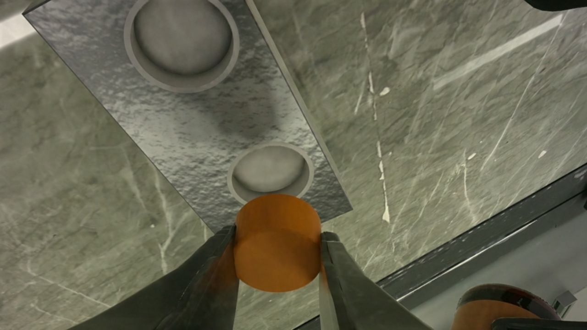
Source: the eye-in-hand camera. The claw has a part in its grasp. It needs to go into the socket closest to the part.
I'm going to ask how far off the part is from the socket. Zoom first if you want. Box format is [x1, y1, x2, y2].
[130, 70, 390, 330]
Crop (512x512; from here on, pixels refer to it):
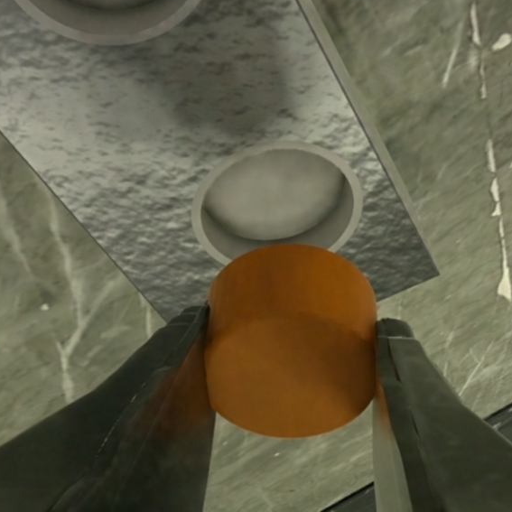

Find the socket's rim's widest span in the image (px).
154 px

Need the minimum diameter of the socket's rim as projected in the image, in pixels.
118 px

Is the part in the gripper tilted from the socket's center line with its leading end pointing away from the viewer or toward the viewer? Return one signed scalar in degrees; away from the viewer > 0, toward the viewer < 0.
5

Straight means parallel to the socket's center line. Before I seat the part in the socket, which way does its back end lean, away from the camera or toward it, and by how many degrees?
Toward the camera, by 5 degrees.

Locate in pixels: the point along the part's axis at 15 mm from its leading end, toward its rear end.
(289, 378)

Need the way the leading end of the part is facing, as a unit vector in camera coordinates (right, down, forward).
[-0.01, -0.56, 0.83]

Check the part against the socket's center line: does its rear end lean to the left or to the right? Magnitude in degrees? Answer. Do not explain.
Left, 8°

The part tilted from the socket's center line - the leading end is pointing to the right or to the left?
Right

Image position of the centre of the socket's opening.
(278, 211)

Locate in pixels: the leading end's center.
(291, 311)

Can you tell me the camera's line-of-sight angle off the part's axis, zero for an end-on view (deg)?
42°

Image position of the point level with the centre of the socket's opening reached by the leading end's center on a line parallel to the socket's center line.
(267, 182)

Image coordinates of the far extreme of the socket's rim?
(288, 266)

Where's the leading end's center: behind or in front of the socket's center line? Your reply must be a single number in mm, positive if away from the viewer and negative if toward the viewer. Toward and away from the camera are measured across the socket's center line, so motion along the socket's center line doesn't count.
-7.8

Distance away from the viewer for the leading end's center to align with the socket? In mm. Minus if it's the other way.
7.8

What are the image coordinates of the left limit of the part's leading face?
(207, 319)
